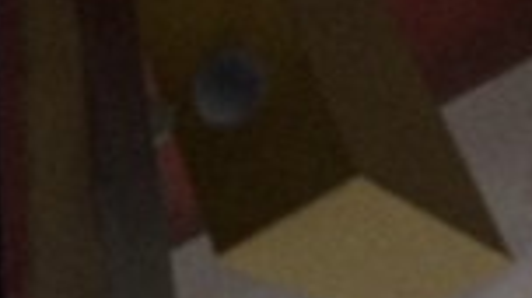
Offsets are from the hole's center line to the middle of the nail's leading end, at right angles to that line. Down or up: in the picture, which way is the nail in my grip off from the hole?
down
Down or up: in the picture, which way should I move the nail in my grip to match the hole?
up
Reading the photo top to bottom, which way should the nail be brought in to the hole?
Toward the top
